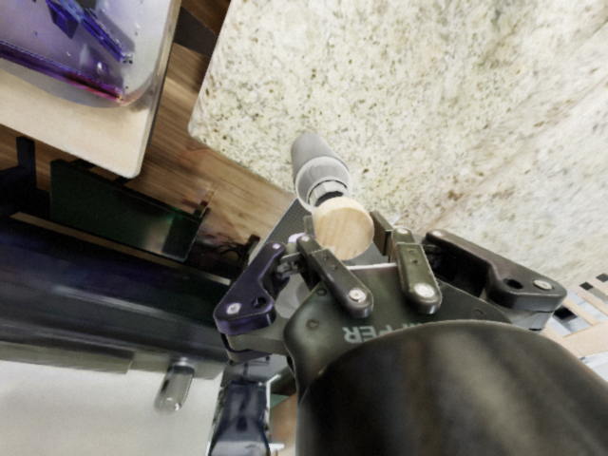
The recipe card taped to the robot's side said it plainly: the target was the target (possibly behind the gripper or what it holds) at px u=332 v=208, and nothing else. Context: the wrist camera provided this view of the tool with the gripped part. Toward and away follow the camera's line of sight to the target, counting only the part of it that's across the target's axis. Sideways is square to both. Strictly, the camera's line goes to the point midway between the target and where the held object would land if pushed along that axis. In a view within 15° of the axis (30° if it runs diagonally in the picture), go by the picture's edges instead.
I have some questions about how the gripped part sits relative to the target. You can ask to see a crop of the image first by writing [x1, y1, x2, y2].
[270, 150, 370, 250]
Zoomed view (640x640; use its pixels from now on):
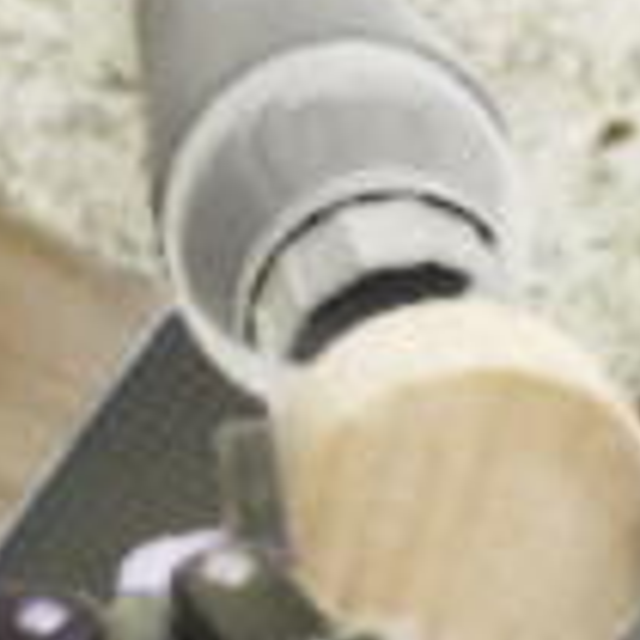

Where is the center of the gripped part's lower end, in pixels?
(441, 470)

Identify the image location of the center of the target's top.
(404, 377)

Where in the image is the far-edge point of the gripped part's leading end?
(499, 609)

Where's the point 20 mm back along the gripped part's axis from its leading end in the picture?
(470, 536)

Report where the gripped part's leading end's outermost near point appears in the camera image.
(375, 315)

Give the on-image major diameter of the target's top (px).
279 px

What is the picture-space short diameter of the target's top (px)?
233 px

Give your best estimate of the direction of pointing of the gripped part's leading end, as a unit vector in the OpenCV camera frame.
[-0.03, -0.43, 0.90]

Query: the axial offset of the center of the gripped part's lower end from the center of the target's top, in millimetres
25.5 mm

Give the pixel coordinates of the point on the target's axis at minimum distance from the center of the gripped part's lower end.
(442, 466)

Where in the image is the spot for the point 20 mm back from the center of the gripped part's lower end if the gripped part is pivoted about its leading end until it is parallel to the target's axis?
(477, 556)

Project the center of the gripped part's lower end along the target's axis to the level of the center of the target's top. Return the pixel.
(403, 381)

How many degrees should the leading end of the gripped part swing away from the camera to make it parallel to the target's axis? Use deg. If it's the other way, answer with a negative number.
-9

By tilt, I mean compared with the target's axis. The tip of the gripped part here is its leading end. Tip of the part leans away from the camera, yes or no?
Yes
